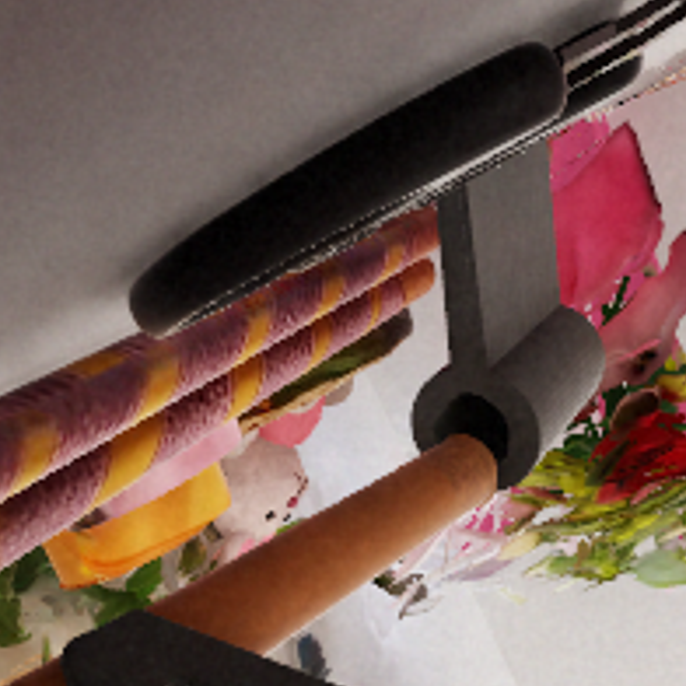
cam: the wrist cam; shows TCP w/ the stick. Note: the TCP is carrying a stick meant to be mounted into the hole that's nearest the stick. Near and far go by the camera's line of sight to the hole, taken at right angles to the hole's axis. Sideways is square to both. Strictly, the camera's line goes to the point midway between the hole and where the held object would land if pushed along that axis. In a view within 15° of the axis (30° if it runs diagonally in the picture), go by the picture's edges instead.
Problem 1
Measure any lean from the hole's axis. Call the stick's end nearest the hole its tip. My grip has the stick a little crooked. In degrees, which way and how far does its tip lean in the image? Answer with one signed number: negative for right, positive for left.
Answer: -8°
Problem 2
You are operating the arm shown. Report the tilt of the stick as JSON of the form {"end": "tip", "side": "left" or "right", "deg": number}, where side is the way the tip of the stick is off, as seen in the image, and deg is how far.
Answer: {"end": "tip", "side": "right", "deg": 8}
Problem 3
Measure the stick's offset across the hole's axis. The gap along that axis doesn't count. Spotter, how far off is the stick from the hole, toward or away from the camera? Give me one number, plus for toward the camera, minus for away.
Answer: -4.2 mm
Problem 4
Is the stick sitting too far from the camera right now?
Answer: Yes
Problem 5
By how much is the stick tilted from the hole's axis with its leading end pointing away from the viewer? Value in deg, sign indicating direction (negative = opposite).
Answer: 4
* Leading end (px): x=465, y=470
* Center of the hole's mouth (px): x=472, y=432
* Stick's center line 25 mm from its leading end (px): x=416, y=501
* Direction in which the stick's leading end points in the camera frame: [0.62, -0.32, 0.71]
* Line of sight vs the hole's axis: 32°
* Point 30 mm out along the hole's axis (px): x=422, y=483
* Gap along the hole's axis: 8.7 mm
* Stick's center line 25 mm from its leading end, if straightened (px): x=423, y=516
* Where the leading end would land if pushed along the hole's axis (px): x=478, y=456
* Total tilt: 9°
